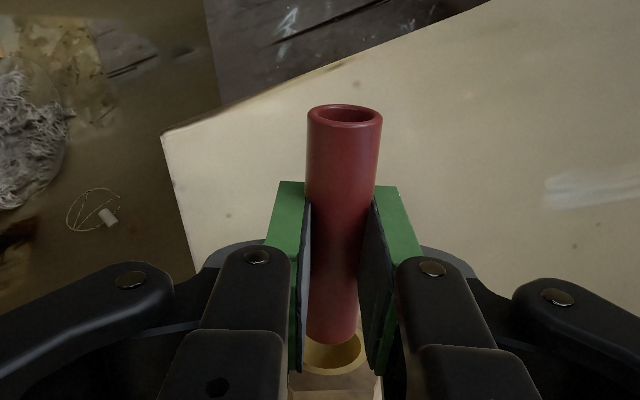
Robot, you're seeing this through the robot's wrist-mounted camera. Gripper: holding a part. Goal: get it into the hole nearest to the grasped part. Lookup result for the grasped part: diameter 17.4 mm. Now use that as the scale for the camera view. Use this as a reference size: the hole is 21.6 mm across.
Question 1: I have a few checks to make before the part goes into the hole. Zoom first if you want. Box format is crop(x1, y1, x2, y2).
crop(130, 20, 510, 400)
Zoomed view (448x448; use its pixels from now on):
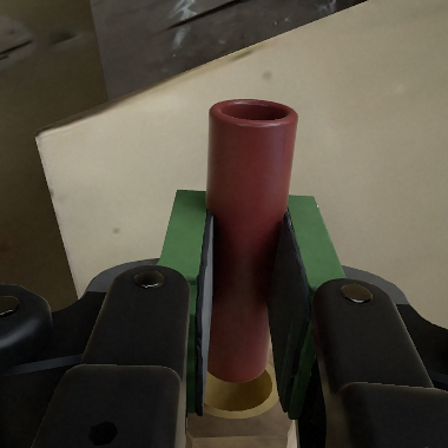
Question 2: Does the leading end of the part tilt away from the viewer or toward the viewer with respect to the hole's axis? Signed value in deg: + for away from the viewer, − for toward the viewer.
8
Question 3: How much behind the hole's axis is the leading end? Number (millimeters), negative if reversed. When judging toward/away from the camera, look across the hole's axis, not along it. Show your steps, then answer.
Leading end at (234, 358), hole at (231, 380)
Gap along the axis ≈ 5.7 mm
Pushed straight in, it lands at (232, 376)
Its miss has a component of 4.7 px away from the viewer
Scale that way ≈ 2.54 px/mm
Offset = 4.7 / 2.54 = 1.9 mm
Answer: 1.9
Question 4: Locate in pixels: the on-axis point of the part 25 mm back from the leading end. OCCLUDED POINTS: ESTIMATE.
(240, 280)
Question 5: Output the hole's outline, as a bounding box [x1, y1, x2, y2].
[189, 354, 272, 411]
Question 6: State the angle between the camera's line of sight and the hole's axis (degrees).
51
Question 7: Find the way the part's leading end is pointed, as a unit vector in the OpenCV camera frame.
[-0.05, 0.88, 0.47]
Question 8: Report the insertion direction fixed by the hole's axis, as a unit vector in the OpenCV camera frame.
[-0.06, 0.94, 0.34]
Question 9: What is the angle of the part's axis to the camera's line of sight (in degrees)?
45
